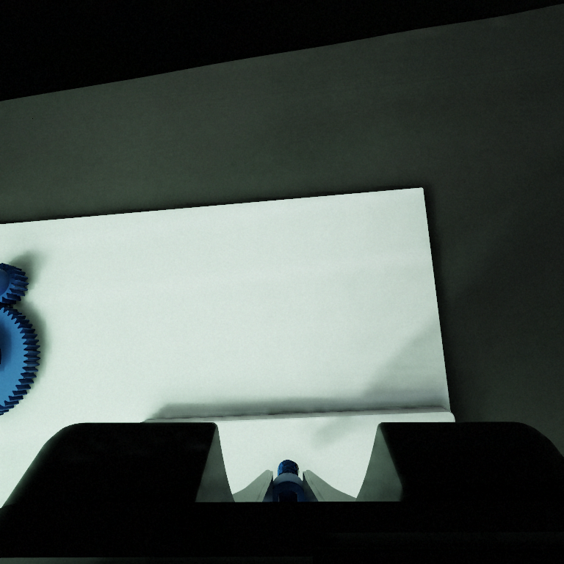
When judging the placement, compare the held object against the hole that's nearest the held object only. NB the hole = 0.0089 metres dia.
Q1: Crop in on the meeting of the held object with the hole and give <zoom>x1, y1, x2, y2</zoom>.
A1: <zoom>240, 410, 340, 510</zoom>
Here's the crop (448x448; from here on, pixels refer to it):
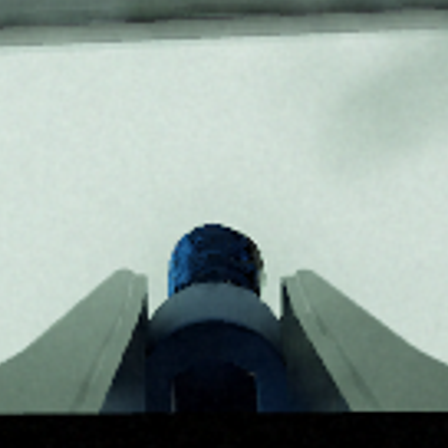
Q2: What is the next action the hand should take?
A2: Tilt the held object's back end 4 degrees left and 5 degrees up in the image, pivoting on its leading end. Move the held object 0.5 mm left and 4.7 mm down in the image. Then slide it straight in.
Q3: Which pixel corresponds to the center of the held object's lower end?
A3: [213, 267]
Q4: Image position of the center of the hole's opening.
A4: [220, 274]
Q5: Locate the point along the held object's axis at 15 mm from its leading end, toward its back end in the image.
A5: [212, 332]
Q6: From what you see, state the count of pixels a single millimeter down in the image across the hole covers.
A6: 10.6
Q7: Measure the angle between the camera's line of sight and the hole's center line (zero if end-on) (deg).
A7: 15
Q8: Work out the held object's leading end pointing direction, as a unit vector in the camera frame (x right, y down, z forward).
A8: [0.02, 0.09, 1.00]
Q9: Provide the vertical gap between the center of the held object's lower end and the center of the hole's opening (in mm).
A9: 15.6
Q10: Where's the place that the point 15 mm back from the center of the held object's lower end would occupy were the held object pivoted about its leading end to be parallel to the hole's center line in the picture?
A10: [198, 315]
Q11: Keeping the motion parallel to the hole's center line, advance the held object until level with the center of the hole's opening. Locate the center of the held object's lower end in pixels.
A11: [225, 224]
